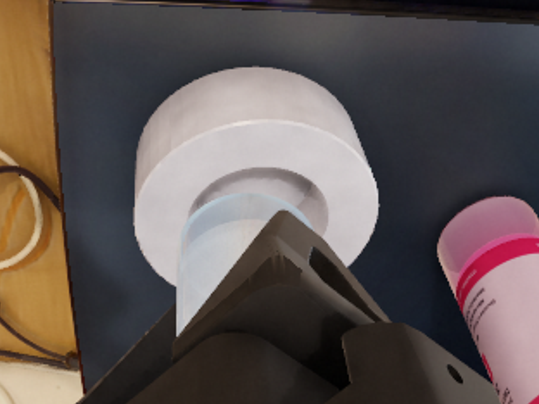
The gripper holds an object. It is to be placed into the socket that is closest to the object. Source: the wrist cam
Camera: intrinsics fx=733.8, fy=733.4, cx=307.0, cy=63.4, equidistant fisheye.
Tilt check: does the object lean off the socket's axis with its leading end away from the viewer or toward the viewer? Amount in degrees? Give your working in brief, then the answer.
If it were straight, the object would be seen about 44° from end-on
It's seen about 34° from end-on
Its rear end leans 44 - 34 = 10° toward the viewer, so its leading end points away from the viewer
=> Away, 10°

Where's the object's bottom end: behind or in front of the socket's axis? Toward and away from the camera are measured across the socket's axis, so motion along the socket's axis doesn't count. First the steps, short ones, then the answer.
Leading end at (247, 252), socket at (258, 223)
Gap along the axis ≈ 14.6 mm
Pushed straight in, it lands at (241, 214)
Its miss has a component of 11.4 px toward the viewer
Scale that way ≈ 2.77 px/mm
Offset = 11.4 / 2.77 = 4.1 mm
=> In front

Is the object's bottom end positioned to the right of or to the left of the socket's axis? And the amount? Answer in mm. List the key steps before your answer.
Leading end at (247, 252), socket at (258, 223)
Gap along the axis ≈ 14.6 mm
Pushed straight in, it lands at (241, 214)
Its miss has a component of 14.8 px to the left
Scale that way ≈ 3.73 px/mm
Offset = 14.8 / 3.73 = 4.0 mm
=> Left, 4.0 mm

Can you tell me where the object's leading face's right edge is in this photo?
(317, 242)

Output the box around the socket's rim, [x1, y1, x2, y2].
[187, 167, 328, 273]

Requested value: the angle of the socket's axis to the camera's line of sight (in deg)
42°

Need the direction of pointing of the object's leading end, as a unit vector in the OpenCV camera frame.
[-0.11, -0.34, 0.94]
